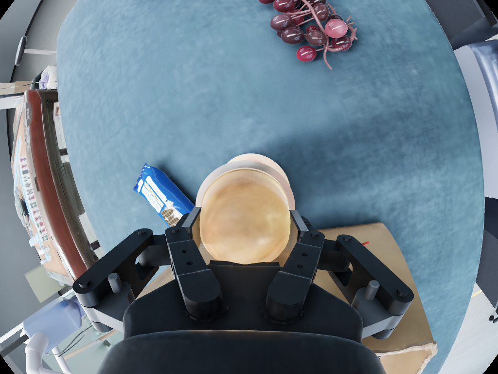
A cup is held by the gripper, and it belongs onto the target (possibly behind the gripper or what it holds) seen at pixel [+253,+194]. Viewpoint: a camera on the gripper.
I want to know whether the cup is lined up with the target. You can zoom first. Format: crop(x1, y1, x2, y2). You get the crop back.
crop(180, 80, 390, 290)
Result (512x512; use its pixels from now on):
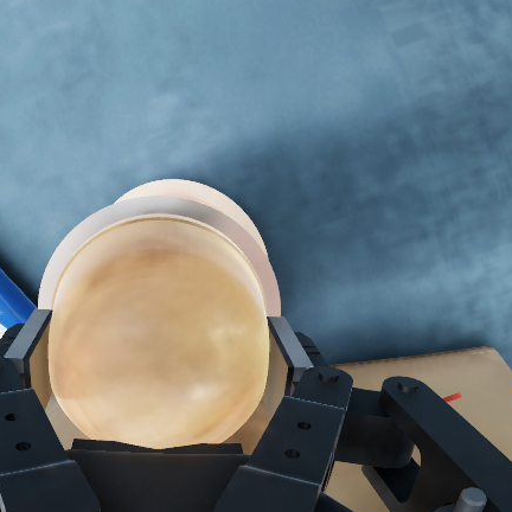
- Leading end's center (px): [164, 322]
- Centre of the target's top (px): [179, 278]
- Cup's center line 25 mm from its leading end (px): [164, 353]
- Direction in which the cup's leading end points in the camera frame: [-0.01, -0.26, 0.96]
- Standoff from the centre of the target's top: 54 mm
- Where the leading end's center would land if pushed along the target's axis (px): [202, 281]

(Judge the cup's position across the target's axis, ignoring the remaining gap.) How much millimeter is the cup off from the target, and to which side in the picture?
11 mm to the right

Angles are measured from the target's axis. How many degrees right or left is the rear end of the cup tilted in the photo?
19° right.

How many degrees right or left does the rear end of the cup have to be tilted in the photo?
19° left.
